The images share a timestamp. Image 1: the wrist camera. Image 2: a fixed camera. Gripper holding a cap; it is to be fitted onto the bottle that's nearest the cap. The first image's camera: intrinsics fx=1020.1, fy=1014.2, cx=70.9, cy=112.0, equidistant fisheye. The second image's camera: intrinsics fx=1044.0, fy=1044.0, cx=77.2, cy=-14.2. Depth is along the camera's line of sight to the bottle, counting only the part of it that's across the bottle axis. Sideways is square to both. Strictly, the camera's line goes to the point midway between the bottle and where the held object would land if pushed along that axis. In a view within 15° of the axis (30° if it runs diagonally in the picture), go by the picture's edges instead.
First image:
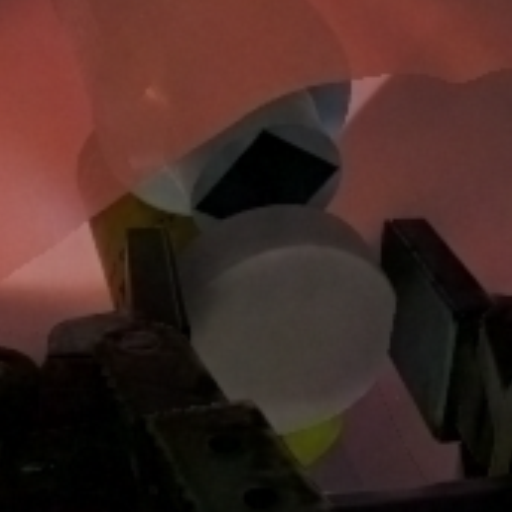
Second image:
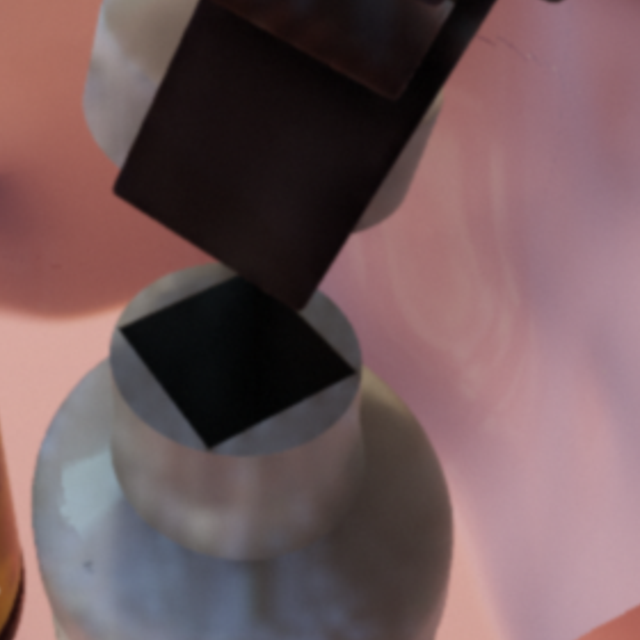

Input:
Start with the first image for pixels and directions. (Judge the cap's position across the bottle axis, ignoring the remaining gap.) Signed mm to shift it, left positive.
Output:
-8.7 mm
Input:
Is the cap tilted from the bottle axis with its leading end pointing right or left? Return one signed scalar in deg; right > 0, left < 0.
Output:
0
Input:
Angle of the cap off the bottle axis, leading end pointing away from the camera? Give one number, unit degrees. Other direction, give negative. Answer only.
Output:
14
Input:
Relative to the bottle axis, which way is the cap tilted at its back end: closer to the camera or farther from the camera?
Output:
Closer
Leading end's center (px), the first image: (269, 304)
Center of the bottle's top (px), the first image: (267, 188)
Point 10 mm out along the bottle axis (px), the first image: (285, 223)
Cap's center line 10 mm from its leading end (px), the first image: (283, 338)
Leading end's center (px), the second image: (245, 124)
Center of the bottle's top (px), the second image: (233, 349)
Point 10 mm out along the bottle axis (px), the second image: (232, 287)
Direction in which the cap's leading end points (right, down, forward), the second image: [-0.16, 0.87, 0.46]
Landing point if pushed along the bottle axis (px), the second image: (247, 297)
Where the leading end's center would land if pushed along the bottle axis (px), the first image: (222, 200)
